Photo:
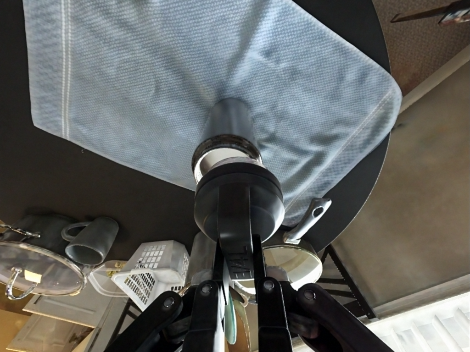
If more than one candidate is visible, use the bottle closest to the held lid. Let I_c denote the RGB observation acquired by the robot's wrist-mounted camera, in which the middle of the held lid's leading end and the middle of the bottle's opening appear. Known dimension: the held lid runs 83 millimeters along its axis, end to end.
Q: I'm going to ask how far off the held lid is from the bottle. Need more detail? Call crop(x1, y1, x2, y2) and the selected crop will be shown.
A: crop(120, 80, 350, 310)
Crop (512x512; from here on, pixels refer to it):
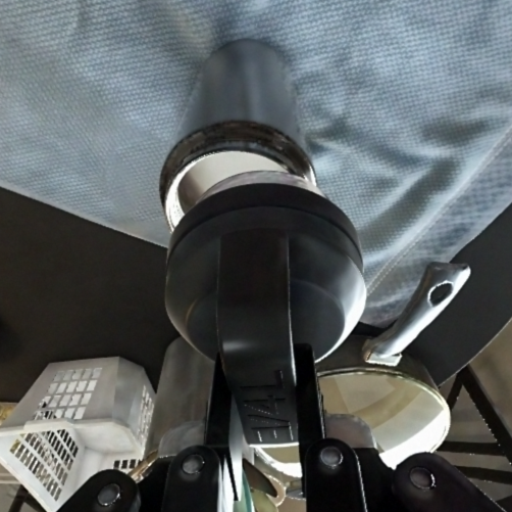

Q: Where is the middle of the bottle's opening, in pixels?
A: (237, 215)

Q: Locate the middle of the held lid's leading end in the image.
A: (263, 234)

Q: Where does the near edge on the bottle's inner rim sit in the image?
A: (236, 151)

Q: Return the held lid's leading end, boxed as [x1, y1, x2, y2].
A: [188, 170, 338, 286]

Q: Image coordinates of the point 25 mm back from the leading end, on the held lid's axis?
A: (264, 274)

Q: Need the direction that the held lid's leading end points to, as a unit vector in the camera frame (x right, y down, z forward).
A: [0.00, -0.60, 0.80]

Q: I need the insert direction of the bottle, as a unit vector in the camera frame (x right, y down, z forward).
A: [0.00, -0.56, 0.83]

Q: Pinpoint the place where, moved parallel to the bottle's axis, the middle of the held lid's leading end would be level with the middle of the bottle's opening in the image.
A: (262, 205)

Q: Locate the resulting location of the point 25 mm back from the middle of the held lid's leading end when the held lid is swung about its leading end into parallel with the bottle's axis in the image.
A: (264, 271)

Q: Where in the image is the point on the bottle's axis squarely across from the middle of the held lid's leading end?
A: (235, 245)

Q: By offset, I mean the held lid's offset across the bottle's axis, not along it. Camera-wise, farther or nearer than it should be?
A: Nearer

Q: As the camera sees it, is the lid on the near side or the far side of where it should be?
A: the near side

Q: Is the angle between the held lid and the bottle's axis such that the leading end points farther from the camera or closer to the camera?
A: closer

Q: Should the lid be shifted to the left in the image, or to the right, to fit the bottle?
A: It should be shifted to the left.

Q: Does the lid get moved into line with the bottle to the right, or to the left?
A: left
